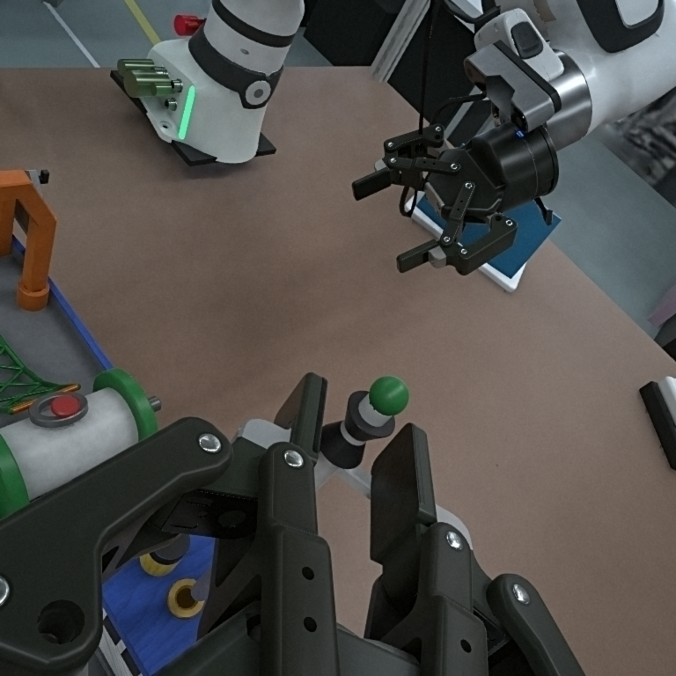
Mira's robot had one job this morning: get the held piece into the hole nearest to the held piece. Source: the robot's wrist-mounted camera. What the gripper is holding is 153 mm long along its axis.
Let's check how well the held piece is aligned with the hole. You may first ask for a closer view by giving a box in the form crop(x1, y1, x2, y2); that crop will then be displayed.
crop(160, 550, 260, 650)
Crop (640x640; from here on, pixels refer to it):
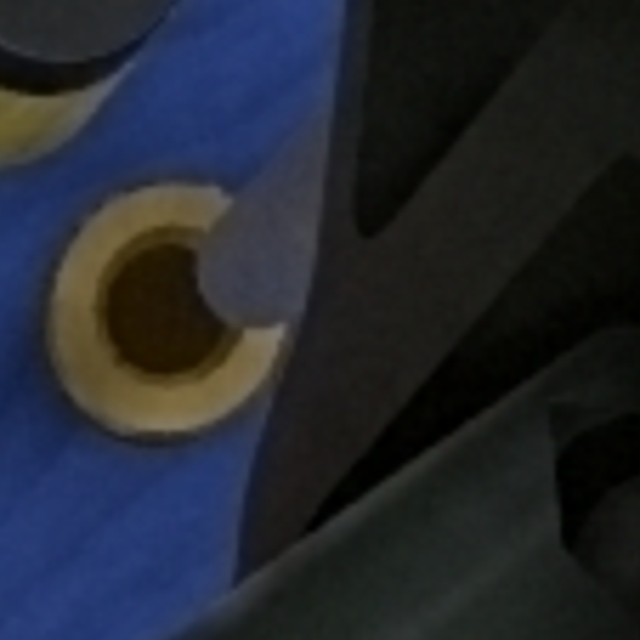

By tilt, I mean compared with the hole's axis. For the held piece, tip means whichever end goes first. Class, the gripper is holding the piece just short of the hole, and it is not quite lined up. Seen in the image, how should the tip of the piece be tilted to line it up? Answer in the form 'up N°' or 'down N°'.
up 4°

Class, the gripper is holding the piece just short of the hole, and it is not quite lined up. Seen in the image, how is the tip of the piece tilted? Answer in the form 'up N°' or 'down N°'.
down 4°

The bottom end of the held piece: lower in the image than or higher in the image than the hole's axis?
lower

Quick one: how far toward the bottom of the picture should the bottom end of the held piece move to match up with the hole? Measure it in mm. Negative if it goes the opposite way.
-1.4

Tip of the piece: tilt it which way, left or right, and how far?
3° to the right
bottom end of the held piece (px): [245, 277]
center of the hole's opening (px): [171, 305]
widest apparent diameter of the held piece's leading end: 116 px
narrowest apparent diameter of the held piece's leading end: 107 px
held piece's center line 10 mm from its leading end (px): [299, 220]
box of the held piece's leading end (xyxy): [190, 220, 299, 335]
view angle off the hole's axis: 21°
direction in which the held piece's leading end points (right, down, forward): [-0.50, 0.63, 0.60]
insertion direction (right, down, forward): [-0.45, 0.59, 0.67]
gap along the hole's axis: 12.4 mm
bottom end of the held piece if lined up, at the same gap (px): [222, 251]
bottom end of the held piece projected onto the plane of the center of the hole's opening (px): [193, 330]
